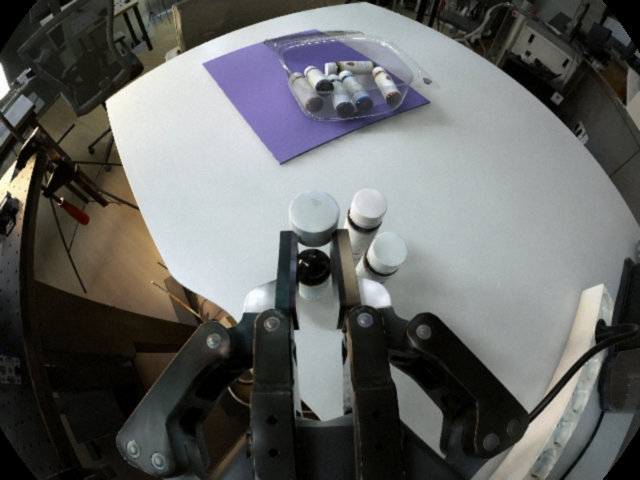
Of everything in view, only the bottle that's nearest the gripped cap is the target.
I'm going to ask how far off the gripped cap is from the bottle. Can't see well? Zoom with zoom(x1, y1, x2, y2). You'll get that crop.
zoom(240, 170, 370, 300)
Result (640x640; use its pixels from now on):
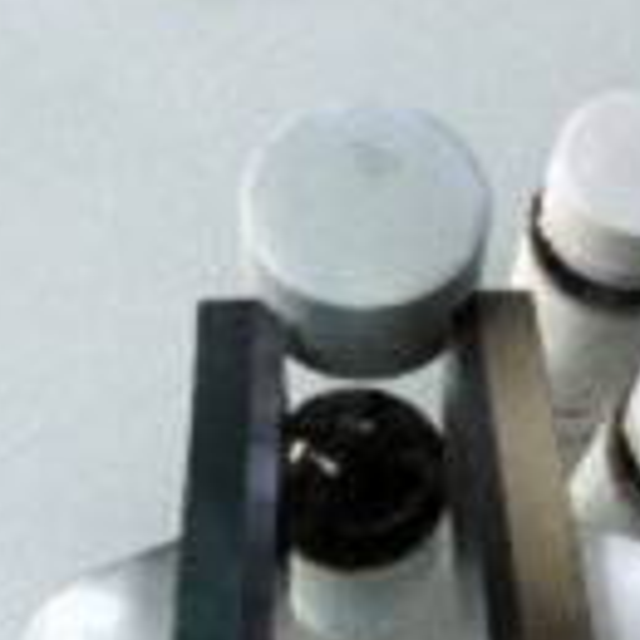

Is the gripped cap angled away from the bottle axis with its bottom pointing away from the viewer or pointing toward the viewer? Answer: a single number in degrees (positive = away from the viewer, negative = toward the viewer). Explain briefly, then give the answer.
If it were straight, the gripped cap would be seen about 26° from end-on
It's seen about 29° from end-on
Its tail end leans 29 - 26 = 3° away from the viewer, so its bottom points toward the viewer
Final answer: -3

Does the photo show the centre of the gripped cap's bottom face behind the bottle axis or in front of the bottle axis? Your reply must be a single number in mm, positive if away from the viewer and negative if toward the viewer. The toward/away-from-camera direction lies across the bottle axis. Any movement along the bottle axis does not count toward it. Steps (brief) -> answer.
Bottom at (363, 276), bottle at (356, 454)
Gap along the axis ≈ 31.5 mm
Pushed straight on, it lands at (362, 395)
Its miss has a component of 58.5 px away from the viewer
Scale that way ≈ 8.28 px/mm
Offset = 58.5 / 8.28 = 7.1 mm
Final answer: 7.1
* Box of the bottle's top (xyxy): [285, 388, 426, 522]
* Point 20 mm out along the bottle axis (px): (356, 392)
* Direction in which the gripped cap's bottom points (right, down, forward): [-0.03, 0.44, 0.90]
